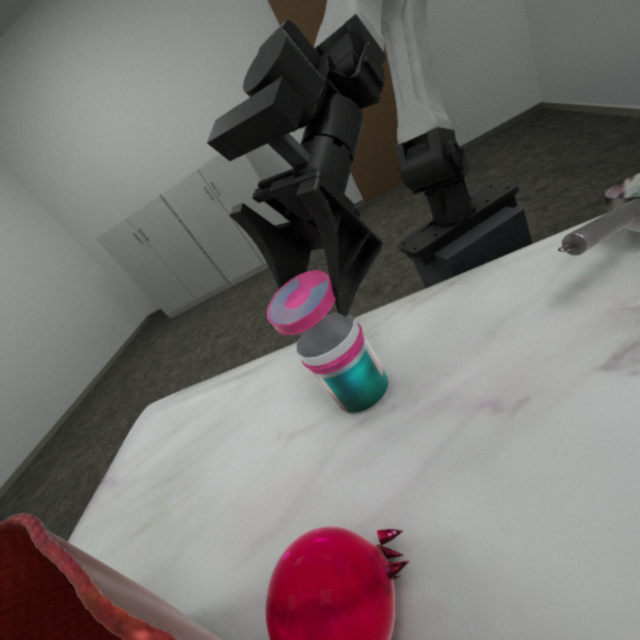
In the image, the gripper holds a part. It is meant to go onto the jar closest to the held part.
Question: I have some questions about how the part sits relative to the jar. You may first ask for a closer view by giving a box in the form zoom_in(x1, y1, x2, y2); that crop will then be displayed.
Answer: zoom_in(250, 250, 380, 380)
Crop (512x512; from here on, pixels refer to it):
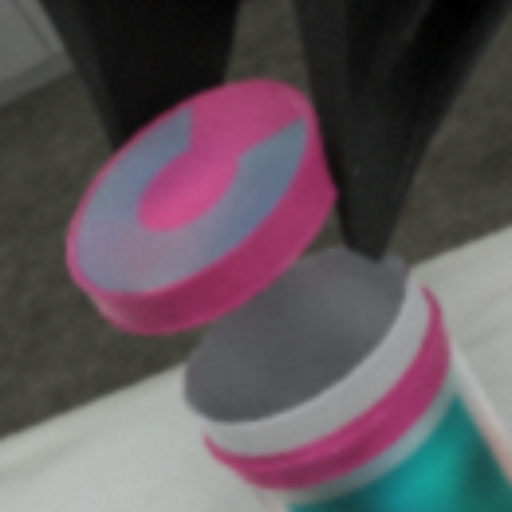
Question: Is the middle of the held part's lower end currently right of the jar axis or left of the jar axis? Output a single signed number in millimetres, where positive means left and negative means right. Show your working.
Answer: Lower end at [214, 218], jar at [293, 330]
Gap along the axis ≈ 39.5 mm
Pushed straight on, it lands at [290, 331]
Its miss has a component of 2.4 px left
Scale that way ≈ 3.79 px/mm
Offset = 2.4 / 3.79 = 0.6 mm
Final answer: 0.6
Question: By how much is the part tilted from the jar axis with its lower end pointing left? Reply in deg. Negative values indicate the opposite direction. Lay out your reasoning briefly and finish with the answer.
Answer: Lower end at [214, 218]
10 mm back along its center line: [192, 191]
If it were straight, that would be at [193, 187]
The difference has a component of 3.0 px left
At about 4.06 px/mm, that's 3.0 / 4.06 = 0.7 mm
Its upper end leans asin(0.7 / 10) = 4° that way, so its lower end points right
Final answer: -4
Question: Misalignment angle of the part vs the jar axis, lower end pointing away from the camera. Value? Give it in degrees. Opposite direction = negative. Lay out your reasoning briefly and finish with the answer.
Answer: If it were straight, the part would be seen about 66° from end-on
It's seen about 57° from end-on
Its upper end leans 66 - 57 = 9° closer to the camera, so its lower end points farther from the camera
Final answer: 9
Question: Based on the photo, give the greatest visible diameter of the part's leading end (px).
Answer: 294 px
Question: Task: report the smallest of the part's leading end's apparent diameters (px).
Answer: 160 px
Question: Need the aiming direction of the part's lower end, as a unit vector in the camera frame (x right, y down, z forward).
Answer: [0.50, 0.63, 0.59]
